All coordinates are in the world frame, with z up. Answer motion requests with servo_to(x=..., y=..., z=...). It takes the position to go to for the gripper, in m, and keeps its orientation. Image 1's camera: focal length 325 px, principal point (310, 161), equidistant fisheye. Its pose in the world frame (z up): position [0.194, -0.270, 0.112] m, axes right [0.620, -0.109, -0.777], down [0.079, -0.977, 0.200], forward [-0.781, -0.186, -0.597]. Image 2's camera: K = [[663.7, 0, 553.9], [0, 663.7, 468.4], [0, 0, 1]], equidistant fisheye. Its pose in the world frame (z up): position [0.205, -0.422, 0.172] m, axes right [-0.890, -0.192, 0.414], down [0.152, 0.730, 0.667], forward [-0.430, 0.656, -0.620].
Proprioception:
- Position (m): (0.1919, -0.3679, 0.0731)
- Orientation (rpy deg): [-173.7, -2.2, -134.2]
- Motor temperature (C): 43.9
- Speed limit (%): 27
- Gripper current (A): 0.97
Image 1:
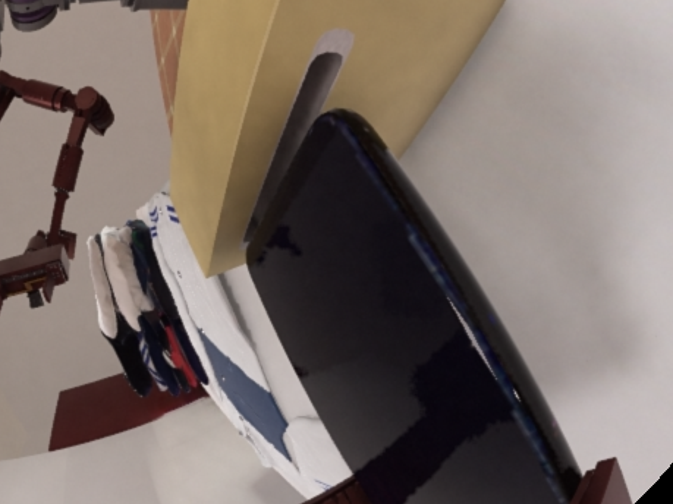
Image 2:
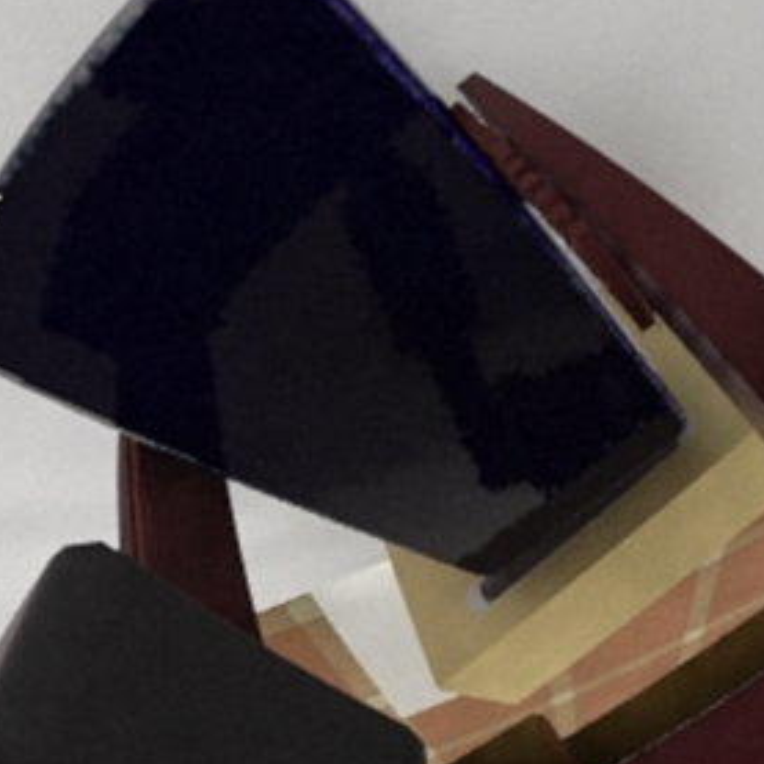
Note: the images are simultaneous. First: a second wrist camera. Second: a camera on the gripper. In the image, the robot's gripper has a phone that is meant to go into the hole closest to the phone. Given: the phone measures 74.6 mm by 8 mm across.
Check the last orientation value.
[-173.7, -2.2, -134.2]

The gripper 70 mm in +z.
servo_to(x=0.1919, y=-0.3679, z=0.1431)

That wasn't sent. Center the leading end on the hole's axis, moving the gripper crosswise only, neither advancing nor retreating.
servo_to(x=0.1960, y=-0.3634, z=0.0734)
